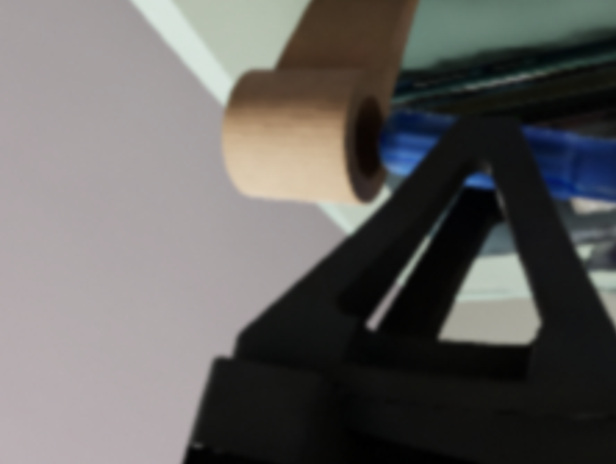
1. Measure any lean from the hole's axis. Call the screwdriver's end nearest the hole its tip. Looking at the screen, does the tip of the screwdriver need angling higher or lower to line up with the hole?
Lower
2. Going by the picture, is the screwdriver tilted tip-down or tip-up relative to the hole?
tip-up
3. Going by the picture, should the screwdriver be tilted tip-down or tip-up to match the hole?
tip-down
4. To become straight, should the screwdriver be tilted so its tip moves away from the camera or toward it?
It should be tilted so its tip moves toward the camera.
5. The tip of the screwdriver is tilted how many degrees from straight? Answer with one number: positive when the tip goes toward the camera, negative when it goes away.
-5°
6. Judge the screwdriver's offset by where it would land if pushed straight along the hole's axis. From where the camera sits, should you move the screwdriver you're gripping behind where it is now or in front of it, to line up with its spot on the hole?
In front
